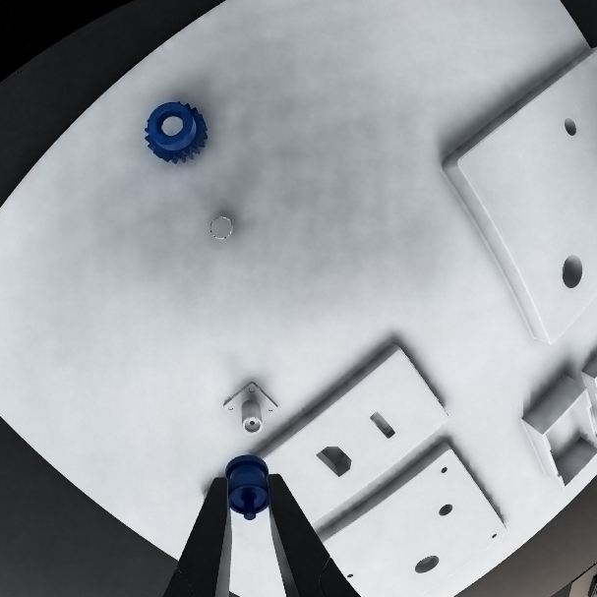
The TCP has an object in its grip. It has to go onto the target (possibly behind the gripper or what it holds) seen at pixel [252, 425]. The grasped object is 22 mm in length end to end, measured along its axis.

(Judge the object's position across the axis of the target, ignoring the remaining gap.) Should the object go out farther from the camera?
No

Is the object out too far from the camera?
Yes

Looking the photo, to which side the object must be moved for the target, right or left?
Right

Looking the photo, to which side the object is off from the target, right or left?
Left
